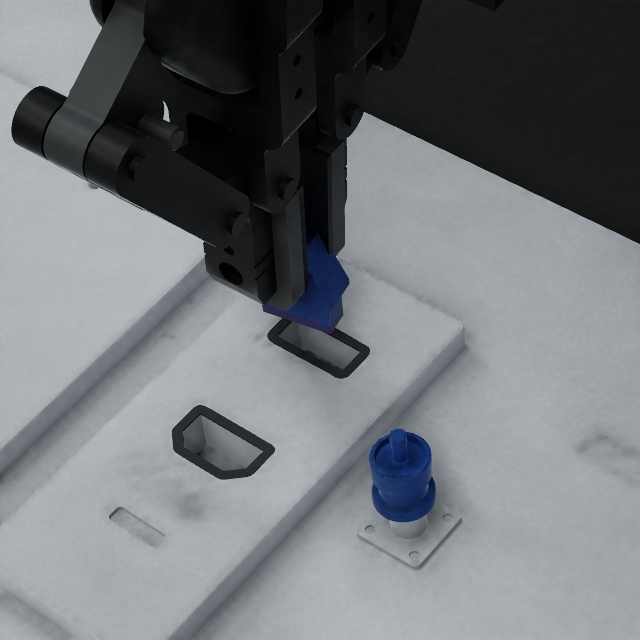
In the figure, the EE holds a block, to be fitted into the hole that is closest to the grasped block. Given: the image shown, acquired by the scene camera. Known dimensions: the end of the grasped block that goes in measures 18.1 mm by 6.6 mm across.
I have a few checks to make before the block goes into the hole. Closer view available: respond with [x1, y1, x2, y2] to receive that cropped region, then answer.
[210, 230, 400, 420]
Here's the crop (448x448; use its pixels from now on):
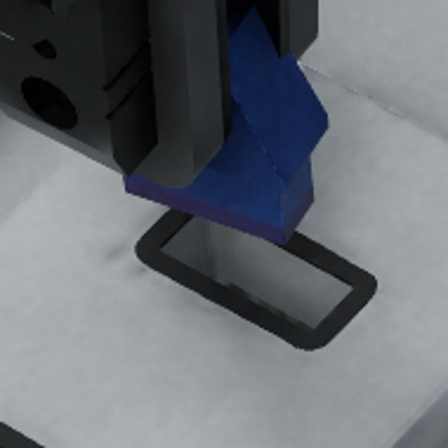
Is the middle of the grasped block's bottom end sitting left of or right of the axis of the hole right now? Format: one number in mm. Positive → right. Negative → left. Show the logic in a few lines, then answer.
Bottom at (219, 196), hole at (256, 267)
Gap along the axis ≈ 9.2 mm
Pushed straight in, it lands at (227, 257)
Its miss has a component of 27.3 px left
Scale that way ≈ 9.97 px/mm
Offset = 27.3 / 9.97 = 2.7 mm
Final answer: -2.7
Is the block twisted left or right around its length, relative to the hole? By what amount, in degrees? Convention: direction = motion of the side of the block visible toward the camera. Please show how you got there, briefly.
Across its bottom, its midline runs from (140, 170) to (300, 223)
Matched to the hole, that would run from (149, 158) to (291, 235)
So it's rolled about 11° right
Final answer: right, 11°
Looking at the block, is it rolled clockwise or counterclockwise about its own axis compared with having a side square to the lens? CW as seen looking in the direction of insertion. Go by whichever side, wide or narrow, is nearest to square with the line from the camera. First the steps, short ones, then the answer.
Across its bottom, its midline runs from (140, 170) to (300, 223)
Square to the camera, that would run from (129, 209) to (309, 183)
So it's rolled about 34° clockwise
Final answer: clockwise
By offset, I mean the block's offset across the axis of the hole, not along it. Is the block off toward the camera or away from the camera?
away from the camera
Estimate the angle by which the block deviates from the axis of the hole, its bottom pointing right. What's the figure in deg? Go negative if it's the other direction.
1
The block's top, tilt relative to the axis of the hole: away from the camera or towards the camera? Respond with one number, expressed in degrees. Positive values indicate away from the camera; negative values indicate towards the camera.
-1
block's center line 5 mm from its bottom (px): (215, 163)
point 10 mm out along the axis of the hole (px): (248, 201)
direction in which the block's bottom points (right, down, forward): [0.09, 0.65, 0.76]
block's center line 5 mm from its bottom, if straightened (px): (215, 163)
